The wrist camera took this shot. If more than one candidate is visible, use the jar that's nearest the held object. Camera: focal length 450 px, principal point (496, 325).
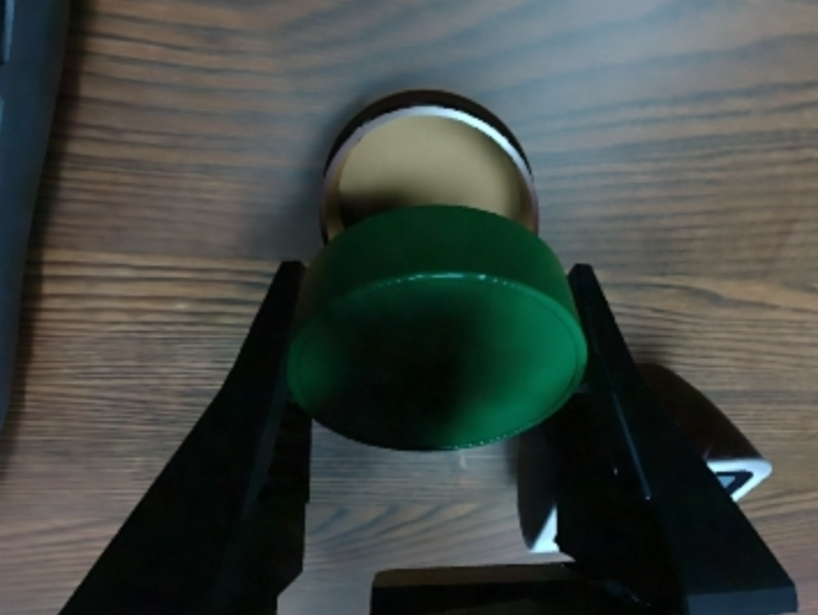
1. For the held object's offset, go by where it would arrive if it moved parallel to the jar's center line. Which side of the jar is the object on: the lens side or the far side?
the far side
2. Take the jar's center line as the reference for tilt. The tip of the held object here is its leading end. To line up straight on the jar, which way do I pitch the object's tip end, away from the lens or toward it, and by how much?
Away from the lens, 20°
